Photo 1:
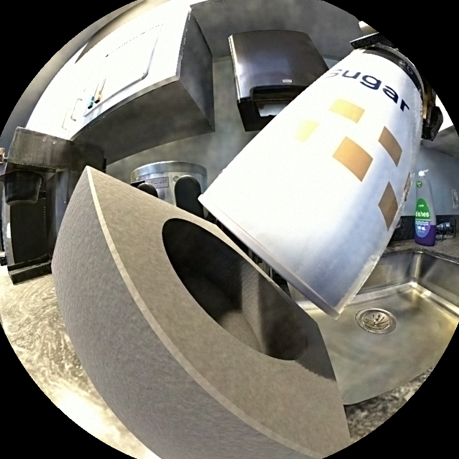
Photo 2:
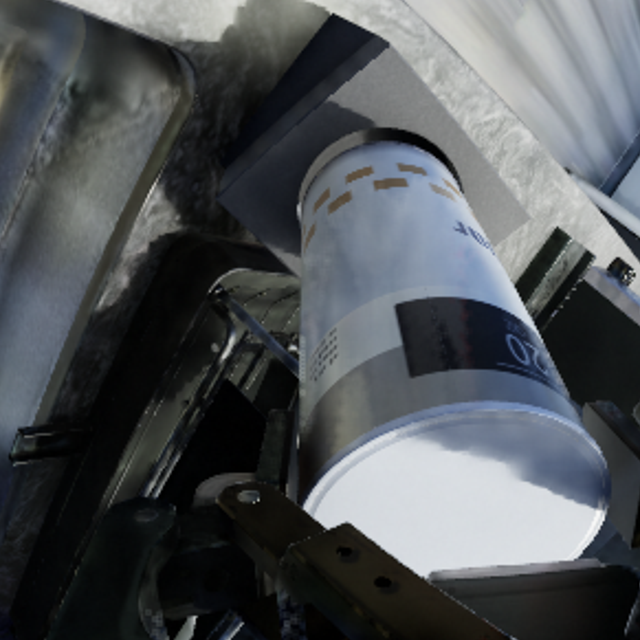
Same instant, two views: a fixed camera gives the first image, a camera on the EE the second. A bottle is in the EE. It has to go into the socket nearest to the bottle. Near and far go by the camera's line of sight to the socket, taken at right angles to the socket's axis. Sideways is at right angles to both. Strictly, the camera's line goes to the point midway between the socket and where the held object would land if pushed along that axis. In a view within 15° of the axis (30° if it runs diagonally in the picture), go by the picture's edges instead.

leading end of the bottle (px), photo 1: [268, 257]
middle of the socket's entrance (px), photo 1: [244, 279]
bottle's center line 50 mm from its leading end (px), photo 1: [333, 173]
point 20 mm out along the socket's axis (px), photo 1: [276, 245]
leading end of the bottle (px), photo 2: [382, 218]
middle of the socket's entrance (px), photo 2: [382, 209]
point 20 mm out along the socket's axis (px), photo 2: [387, 223]
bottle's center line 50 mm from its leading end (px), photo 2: [396, 270]
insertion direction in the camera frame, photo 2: [-0.05, -0.56, 0.83]
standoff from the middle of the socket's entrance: 13.9 mm
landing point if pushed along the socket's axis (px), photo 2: [379, 208]
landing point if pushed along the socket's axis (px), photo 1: [246, 280]

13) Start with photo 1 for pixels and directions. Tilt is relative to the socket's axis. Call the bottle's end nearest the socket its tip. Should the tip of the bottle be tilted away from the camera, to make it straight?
Yes

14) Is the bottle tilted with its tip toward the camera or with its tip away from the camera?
It's tilted 3° with its tip toward the camera.

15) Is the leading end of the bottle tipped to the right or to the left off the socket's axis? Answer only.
right

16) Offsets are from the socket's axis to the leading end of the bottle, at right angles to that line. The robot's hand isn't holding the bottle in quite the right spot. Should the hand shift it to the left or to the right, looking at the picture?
It should shift it to the left.
